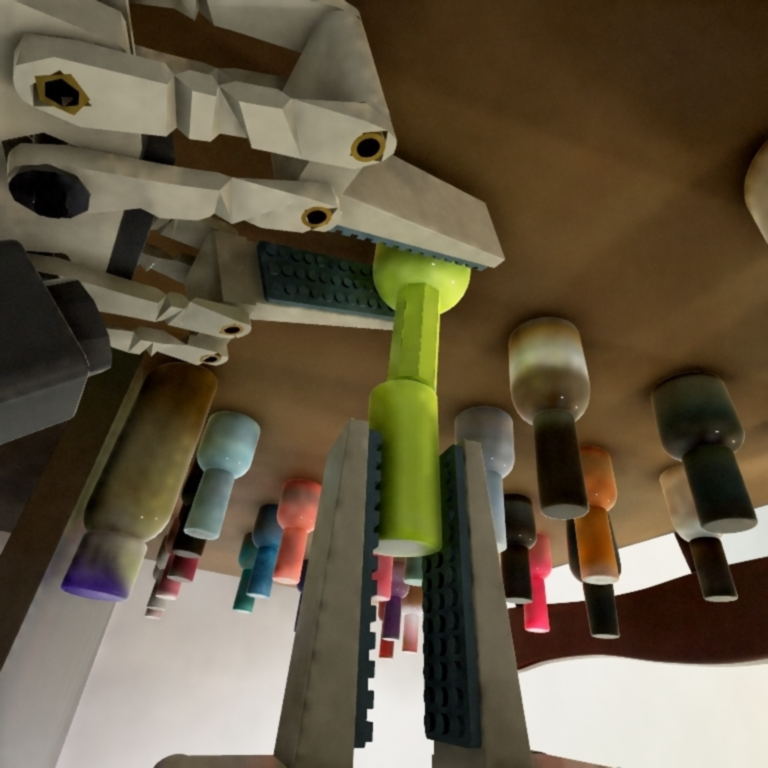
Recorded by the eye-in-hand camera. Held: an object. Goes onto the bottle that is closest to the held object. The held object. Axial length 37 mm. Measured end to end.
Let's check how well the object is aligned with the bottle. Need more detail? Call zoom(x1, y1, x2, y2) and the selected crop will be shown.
zoom(240, 270, 530, 560)
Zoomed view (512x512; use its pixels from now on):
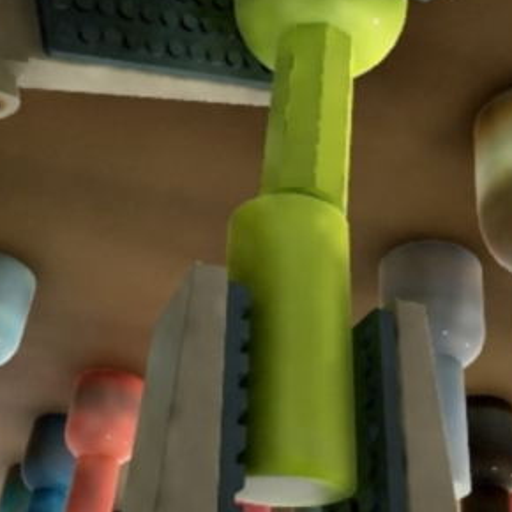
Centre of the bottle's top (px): (302, 212)
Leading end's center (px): (288, 222)
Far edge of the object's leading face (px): (286, 251)
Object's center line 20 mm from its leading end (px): (285, 358)
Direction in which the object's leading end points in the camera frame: [0.04, -0.85, 0.52]
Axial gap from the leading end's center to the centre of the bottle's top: 3.1 mm
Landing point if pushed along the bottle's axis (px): (289, 204)

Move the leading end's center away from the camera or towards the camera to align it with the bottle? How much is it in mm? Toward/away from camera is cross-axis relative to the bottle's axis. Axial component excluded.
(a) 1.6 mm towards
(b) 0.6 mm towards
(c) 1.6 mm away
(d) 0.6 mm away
c

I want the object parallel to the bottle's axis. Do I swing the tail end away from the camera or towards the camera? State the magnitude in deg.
3° towards

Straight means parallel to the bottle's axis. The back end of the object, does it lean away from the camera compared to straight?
Yes

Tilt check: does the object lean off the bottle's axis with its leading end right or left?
Left

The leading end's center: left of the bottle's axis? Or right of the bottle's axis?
Left
